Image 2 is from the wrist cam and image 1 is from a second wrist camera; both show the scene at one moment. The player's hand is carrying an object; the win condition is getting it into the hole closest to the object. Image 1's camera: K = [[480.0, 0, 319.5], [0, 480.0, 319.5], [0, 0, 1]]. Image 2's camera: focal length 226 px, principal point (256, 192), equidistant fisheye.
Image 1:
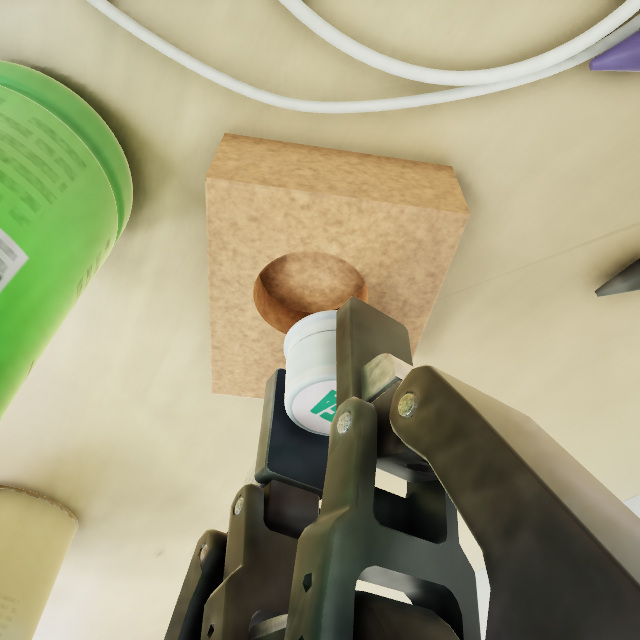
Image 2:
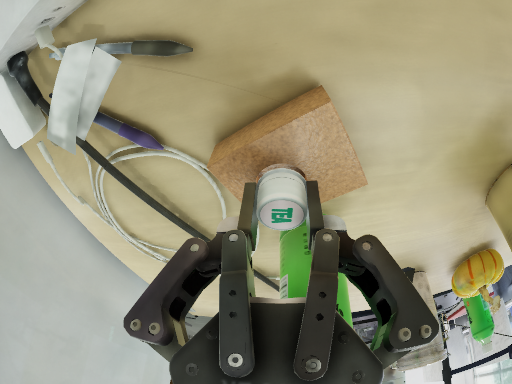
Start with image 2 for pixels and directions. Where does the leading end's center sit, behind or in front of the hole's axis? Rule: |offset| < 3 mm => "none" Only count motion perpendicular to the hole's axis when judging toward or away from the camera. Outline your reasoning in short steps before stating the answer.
Image 2: leading end at (282, 188), hole at (281, 184)
Image 1: leading end at (335, 347), hole at (310, 298)
Let g be the gap along the axis, d the offset away from image 2's camera, and s the offset to the right in image 2
s ≈ 0.1 mm
In image 2 it looks 2.5 mm out along the axis: 0.66 g + 0.75 d = 2.5
In image 1 it looks 15.0 mm out along the axis: 0.65 g - 0.42 d + 0.63 s = 15.0
Solving: g = 16.0 mm, d = -10.8 mm
=> In front
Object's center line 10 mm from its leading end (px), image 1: (335, 372)
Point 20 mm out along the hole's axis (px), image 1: (307, 341)
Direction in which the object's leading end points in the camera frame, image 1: [0.01, -0.69, 0.73]
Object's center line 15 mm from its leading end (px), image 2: (282, 205)
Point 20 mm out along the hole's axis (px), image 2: (281, 204)
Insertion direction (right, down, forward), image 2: [0.08, -0.69, 0.72]
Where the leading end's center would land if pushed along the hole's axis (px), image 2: (281, 173)
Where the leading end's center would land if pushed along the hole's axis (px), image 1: (335, 314)
